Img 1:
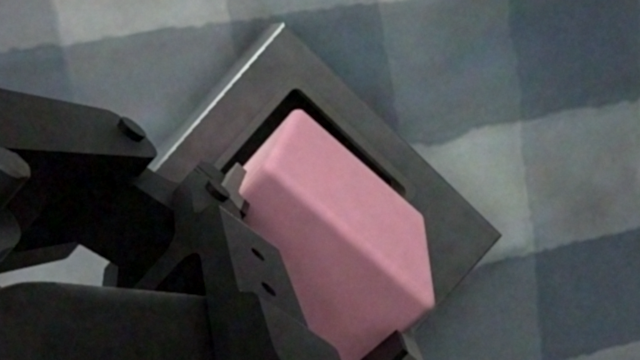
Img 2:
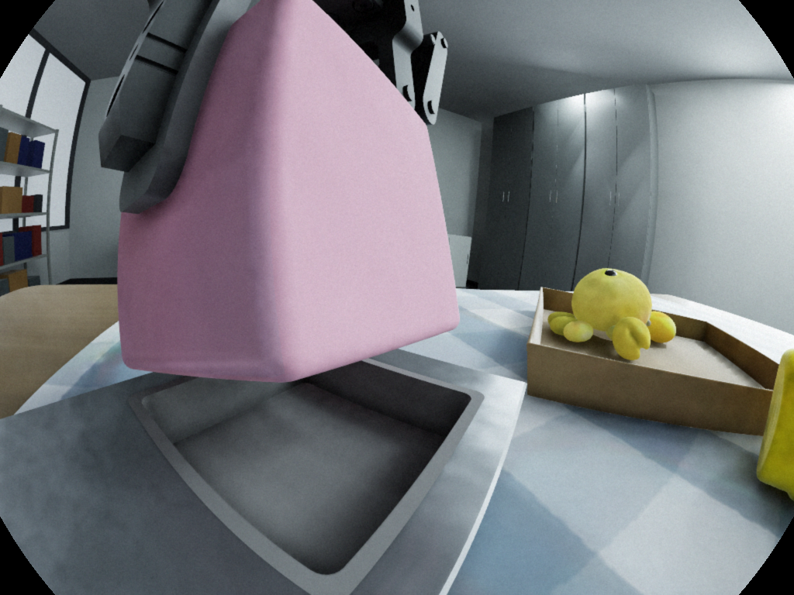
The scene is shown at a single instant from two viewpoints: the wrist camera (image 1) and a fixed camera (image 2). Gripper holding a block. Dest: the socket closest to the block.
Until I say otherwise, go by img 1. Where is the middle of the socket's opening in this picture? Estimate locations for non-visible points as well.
[300, 201]

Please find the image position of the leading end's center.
[307, 219]

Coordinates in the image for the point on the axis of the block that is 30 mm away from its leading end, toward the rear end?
[293, 267]

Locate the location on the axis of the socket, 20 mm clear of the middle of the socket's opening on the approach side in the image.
[314, 218]

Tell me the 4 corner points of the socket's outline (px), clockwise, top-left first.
[295, 84], [409, 191], [304, 308], [182, 212]

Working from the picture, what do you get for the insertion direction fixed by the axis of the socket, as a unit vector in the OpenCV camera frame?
[-0.23, -0.21, 0.95]

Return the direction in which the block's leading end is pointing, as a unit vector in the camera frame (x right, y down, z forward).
[0.10, -0.35, 0.93]

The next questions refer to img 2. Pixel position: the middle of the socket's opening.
[307, 407]

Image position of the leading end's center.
[291, 353]

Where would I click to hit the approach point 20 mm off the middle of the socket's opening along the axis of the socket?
[306, 306]

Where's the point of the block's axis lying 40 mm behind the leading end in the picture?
[278, 150]

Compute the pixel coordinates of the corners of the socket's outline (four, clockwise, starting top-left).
[138, 398], [304, 340], [473, 395], [330, 582]

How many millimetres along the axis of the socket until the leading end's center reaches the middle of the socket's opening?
11.2 mm

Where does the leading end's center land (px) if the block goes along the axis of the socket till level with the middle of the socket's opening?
[293, 406]

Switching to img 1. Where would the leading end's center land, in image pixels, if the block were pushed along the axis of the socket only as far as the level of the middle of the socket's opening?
[300, 209]

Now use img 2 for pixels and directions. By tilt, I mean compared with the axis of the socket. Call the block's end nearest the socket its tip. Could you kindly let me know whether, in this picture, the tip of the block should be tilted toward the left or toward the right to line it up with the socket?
The tip should be tilted toward the left.

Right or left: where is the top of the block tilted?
left

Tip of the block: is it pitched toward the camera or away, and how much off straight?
Toward, 19.5°

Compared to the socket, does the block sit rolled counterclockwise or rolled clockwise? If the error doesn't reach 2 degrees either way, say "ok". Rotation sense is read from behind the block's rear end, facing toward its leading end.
Counterclockwise
